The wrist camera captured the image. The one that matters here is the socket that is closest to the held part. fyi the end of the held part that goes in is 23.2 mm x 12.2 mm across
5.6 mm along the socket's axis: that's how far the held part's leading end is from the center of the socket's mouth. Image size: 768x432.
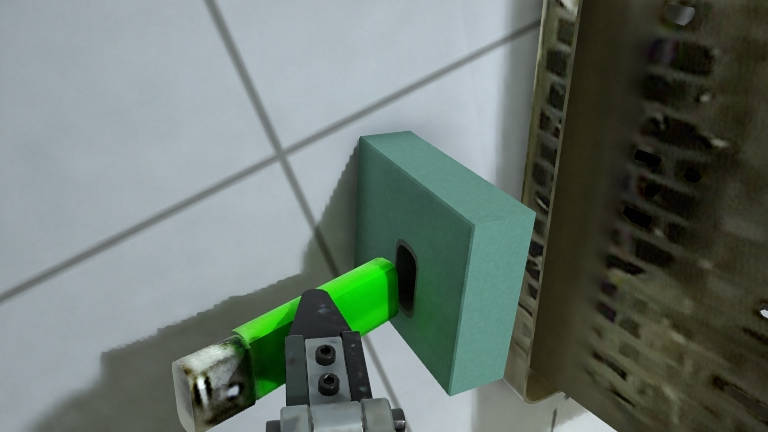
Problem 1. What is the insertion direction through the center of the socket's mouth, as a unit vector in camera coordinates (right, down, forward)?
[0.89, -0.16, 0.43]
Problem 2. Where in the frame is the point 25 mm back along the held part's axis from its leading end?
(334, 314)
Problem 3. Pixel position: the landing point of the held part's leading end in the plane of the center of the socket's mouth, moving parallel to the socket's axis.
(400, 283)
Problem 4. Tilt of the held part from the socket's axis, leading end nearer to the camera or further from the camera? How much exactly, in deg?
13° further
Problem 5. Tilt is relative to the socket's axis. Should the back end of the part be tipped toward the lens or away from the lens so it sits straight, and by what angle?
Away from the lens, 13°
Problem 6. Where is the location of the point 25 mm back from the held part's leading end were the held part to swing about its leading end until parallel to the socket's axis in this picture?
(323, 302)
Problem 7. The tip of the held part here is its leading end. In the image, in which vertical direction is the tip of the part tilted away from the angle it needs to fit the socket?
Up
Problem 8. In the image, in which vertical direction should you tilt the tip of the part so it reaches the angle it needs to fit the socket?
Down
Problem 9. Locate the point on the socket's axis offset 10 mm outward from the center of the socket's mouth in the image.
(380, 284)
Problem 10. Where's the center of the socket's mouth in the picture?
(404, 278)
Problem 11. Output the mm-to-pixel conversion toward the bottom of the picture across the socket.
2.7
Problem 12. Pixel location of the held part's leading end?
(386, 286)
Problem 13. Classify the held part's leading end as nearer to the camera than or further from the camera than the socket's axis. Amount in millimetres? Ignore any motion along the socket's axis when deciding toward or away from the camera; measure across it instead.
5.0 mm further
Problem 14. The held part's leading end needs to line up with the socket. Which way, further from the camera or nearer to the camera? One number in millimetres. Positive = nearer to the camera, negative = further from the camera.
5.0
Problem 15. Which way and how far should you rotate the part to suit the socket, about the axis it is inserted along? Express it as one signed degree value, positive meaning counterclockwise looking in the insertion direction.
-6°
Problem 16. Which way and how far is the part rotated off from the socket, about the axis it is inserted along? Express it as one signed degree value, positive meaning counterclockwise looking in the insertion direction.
+6°
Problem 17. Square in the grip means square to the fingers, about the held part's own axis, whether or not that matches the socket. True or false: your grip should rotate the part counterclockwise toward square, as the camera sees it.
False
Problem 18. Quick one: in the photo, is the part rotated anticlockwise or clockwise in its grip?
It's rotated anticlockwise in its grip.
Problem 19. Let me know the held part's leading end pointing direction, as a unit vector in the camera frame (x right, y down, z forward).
[0.72, -0.30, 0.62]
